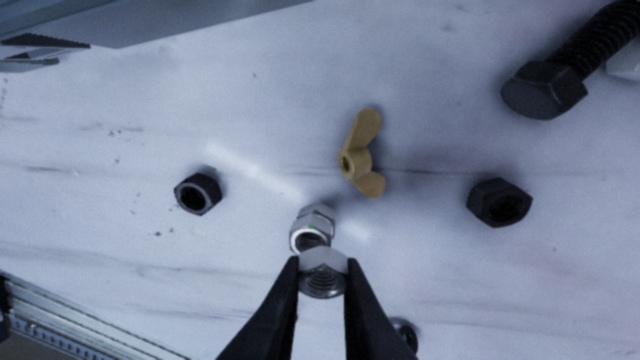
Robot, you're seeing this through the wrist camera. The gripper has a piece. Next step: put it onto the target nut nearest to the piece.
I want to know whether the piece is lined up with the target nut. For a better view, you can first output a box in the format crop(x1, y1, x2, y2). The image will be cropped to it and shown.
crop(260, 170, 410, 320)
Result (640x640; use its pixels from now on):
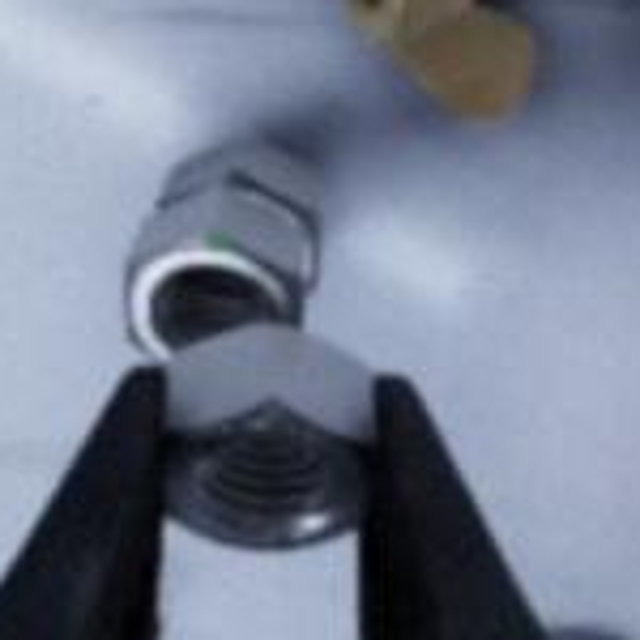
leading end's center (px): x=267, y=393
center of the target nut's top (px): x=210, y=317
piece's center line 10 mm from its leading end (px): x=265, y=473
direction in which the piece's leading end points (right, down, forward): [0.03, -0.51, 0.86]
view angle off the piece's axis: 52°
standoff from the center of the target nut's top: 12.3 mm
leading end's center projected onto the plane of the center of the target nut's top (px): x=277, y=320

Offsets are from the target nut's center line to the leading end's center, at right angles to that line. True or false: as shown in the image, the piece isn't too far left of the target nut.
True

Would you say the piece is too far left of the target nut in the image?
No

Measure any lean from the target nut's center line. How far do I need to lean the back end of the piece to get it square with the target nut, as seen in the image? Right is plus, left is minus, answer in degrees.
-6°

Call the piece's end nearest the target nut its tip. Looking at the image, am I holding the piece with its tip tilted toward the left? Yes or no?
Yes
